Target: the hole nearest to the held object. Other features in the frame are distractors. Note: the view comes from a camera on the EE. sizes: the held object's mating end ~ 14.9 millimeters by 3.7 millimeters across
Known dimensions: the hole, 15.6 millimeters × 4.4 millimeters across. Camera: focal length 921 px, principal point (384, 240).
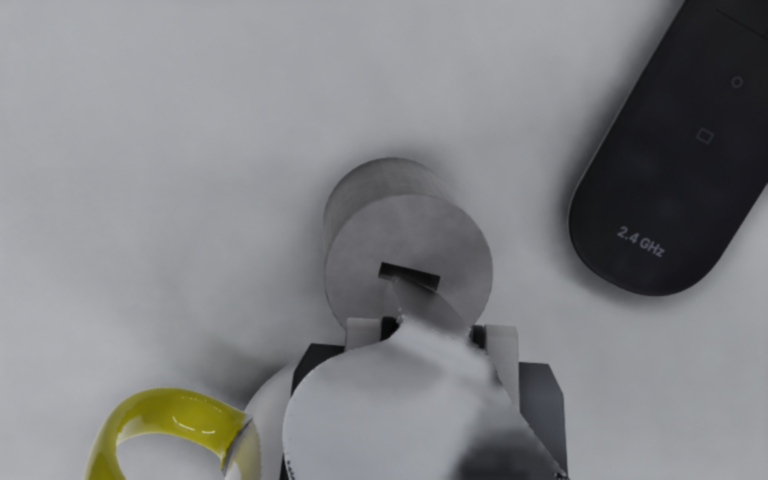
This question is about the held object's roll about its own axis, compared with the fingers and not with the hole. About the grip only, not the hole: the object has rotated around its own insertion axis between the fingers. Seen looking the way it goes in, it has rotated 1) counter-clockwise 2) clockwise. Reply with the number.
2
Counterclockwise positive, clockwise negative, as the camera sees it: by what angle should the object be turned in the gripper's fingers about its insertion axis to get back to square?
21°
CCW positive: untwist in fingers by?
+21°
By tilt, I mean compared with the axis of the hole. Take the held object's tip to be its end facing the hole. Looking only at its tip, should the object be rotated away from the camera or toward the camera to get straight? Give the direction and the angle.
Toward the camera, 14°
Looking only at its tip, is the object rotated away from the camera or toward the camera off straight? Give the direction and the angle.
Away from the camera, 14°
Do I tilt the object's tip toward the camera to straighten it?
Yes.
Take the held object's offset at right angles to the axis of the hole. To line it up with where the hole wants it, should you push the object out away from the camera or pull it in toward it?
Pull in
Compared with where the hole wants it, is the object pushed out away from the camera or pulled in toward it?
Pushed out
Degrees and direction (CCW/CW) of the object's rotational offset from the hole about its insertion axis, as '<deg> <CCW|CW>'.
10 CW
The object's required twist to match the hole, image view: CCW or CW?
CCW
